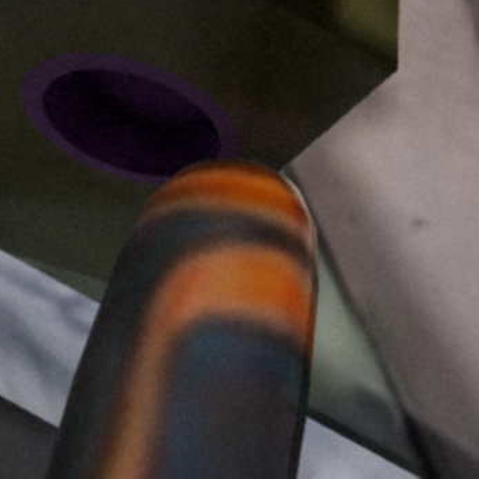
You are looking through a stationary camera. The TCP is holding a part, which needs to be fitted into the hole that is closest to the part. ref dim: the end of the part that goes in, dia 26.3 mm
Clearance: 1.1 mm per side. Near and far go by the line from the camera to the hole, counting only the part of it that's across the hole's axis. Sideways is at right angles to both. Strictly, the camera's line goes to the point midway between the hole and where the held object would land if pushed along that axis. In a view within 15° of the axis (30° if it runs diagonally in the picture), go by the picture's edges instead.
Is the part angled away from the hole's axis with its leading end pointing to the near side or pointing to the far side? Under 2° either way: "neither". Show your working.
If it were straight, the part would be seen about 61° from end-on
It's seen about 56° from end-on
Its back end leans 61 - 56 = 5° to the near side, so its leading end points to the far side
Answer: far side
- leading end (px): [242, 179]
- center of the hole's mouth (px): [133, 129]
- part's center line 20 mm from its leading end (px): [215, 300]
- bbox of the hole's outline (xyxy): [41, 68, 220, 176]
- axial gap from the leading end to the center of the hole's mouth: 4.4 mm
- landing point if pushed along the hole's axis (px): [247, 156]
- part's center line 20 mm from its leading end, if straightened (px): [211, 304]
